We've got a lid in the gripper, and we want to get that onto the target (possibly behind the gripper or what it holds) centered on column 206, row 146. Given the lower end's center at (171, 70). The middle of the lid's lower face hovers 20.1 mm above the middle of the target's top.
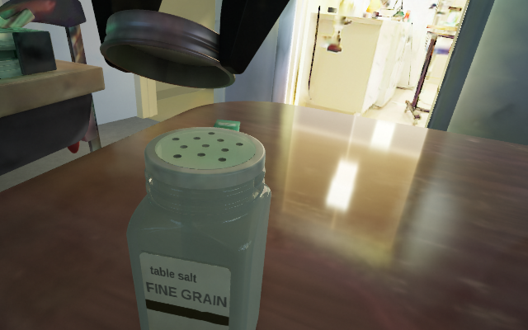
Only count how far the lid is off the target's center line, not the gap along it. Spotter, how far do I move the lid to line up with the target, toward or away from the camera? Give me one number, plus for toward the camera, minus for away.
+19.9 mm
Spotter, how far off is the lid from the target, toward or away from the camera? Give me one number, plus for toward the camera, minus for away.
-19.9 mm
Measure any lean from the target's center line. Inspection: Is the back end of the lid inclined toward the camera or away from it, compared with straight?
The back end is inclined 26° away from the camera.
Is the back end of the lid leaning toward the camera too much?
No
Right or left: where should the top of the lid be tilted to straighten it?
left
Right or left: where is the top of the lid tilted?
right
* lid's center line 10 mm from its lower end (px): (175, 42)
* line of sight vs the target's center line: 67 degrees
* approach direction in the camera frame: [-0.08, 0.89, 0.44]
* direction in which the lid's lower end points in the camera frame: [-0.15, 0.99, -0.02]
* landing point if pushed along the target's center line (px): (173, 125)
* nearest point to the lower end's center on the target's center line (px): (206, 84)
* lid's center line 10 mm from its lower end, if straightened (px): (169, 40)
